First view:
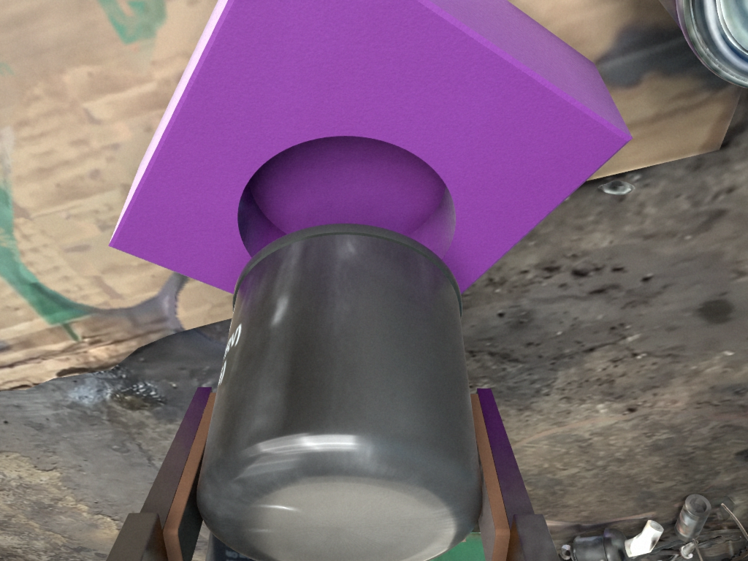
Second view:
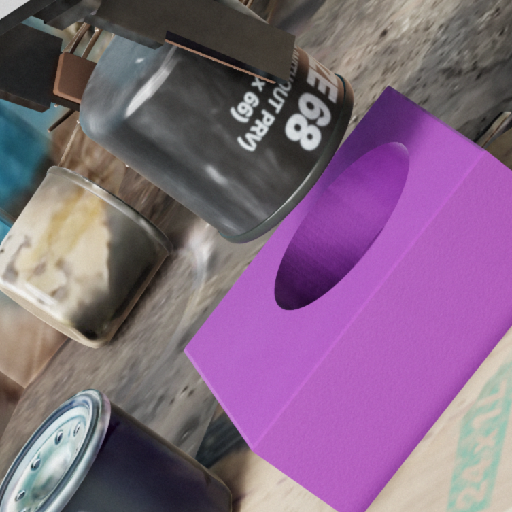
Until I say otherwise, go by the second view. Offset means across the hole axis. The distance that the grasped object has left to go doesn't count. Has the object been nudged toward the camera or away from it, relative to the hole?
Away from it
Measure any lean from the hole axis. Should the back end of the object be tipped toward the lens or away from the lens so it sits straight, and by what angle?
Away from the lens, 2°
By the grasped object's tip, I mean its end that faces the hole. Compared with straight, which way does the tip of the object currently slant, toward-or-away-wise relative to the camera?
Away from the camera
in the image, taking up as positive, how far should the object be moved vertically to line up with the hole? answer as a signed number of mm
-6.6 mm
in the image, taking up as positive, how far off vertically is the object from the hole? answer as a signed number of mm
+6.6 mm
